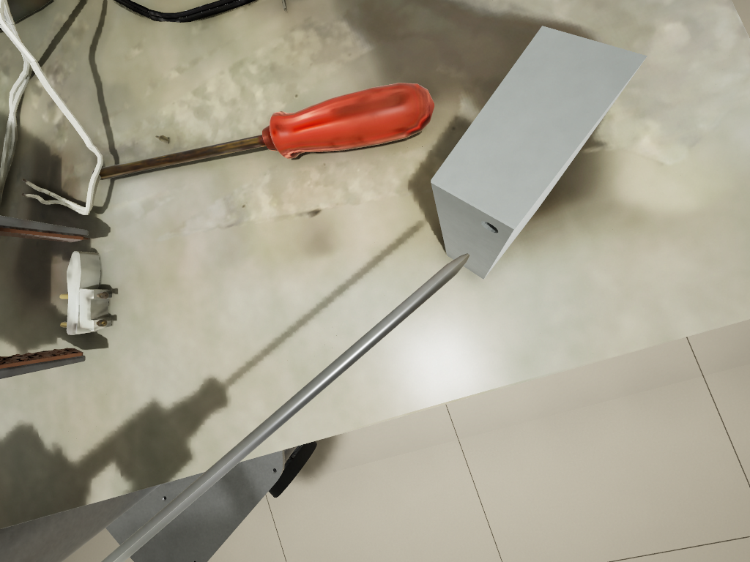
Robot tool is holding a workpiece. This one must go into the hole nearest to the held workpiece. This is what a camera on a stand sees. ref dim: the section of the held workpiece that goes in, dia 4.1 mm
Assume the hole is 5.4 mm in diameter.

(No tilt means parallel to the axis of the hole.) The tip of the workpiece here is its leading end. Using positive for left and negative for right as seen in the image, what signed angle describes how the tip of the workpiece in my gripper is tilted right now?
-12°

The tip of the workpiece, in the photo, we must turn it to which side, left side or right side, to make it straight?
left

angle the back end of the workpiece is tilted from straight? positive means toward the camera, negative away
+8°

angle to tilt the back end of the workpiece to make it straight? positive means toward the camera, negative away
-8°
